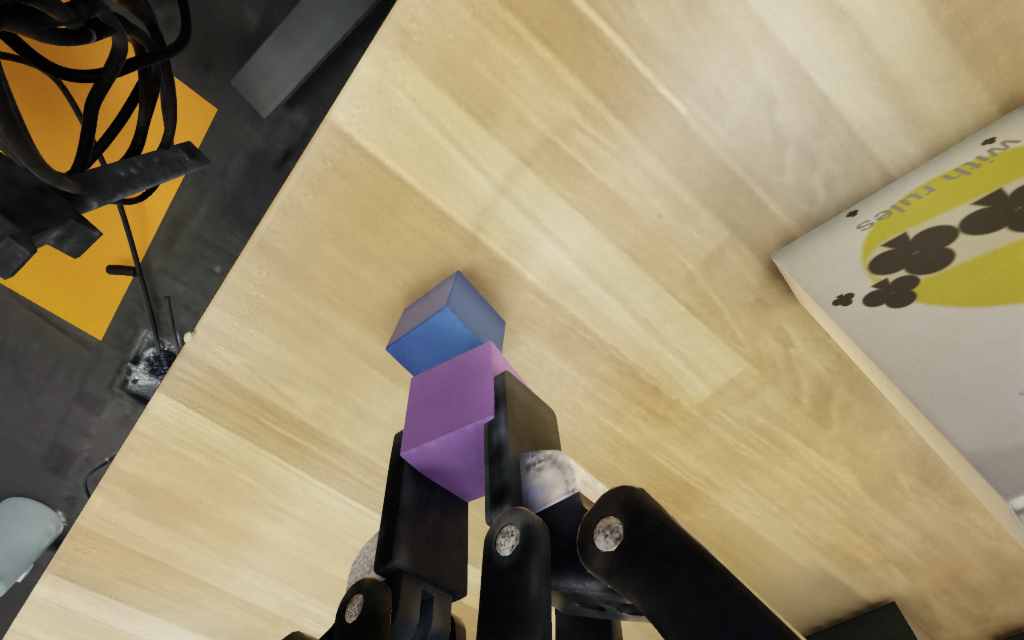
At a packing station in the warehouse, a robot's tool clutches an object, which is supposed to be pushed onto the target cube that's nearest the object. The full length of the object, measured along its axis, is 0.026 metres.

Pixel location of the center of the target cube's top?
(443, 357)
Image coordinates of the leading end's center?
(475, 387)
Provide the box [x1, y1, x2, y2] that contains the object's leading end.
[410, 339, 537, 428]
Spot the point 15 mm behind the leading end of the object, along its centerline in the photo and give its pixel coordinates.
(475, 430)
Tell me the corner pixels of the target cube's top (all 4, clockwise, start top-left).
(383, 349), (446, 305), (502, 365), (439, 403)
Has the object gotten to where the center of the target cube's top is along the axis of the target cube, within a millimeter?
no
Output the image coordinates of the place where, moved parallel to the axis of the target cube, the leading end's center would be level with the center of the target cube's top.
(481, 355)
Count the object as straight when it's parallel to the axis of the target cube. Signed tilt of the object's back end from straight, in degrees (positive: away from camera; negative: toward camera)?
+7°
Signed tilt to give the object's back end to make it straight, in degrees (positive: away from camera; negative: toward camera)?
-7°
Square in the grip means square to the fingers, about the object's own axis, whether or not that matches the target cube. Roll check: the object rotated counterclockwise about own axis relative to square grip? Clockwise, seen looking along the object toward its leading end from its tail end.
no
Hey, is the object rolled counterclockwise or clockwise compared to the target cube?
clockwise
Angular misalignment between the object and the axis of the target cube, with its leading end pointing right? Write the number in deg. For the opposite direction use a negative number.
-7
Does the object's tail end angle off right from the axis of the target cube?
yes
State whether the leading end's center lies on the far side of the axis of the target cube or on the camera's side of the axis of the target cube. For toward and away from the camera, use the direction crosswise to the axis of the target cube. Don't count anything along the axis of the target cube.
camera's side
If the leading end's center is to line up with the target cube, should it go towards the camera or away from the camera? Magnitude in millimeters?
3.8 mm away
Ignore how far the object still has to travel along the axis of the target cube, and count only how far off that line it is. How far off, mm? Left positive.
-11.1 mm
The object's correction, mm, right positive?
-11.1 mm
